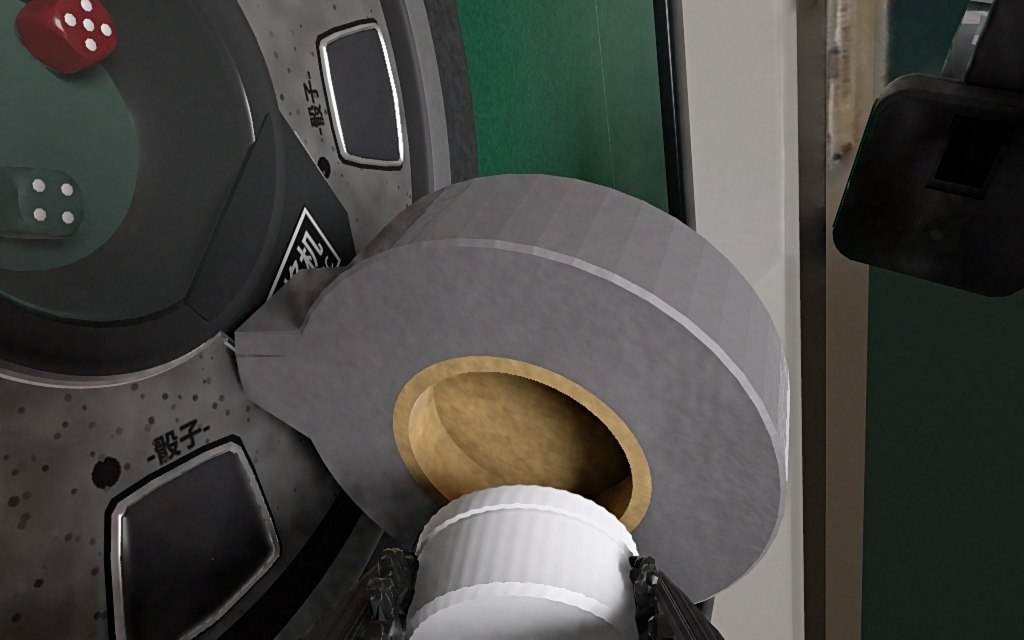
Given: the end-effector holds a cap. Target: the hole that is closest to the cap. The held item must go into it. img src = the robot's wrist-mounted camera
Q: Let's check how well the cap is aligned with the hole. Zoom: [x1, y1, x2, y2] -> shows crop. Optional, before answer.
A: [360, 80, 920, 640]
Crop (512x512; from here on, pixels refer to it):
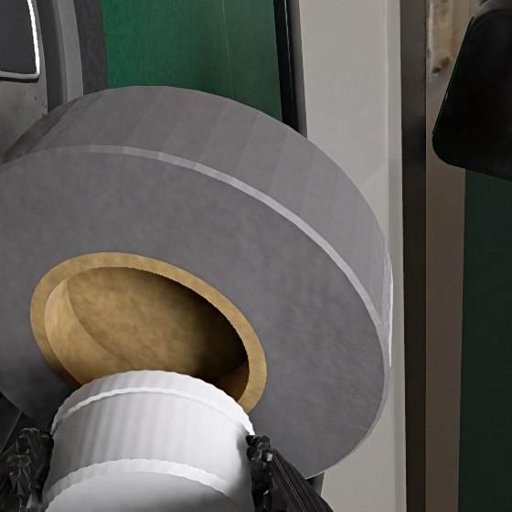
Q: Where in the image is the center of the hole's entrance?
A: (142, 350)
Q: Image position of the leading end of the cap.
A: (152, 438)
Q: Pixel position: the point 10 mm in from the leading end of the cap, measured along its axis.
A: (149, 497)
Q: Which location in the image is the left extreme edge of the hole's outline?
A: (44, 309)
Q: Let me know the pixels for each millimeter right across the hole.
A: 6.3
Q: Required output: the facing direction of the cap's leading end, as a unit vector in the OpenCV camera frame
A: [0.06, -0.56, 0.83]
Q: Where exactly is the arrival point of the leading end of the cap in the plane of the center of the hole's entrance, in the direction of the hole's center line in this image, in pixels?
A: (169, 392)
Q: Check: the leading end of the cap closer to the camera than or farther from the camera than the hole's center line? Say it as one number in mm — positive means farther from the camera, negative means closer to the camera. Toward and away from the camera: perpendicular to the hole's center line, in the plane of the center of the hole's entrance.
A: 7
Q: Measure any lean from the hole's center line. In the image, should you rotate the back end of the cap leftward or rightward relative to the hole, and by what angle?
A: Leftward, 14°
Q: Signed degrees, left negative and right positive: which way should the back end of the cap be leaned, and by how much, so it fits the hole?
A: -14°
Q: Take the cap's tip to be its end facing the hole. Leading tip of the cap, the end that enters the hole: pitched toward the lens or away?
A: Away
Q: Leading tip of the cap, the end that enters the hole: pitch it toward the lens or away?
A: Toward the lens
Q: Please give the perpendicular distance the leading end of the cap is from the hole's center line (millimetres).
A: 10 mm
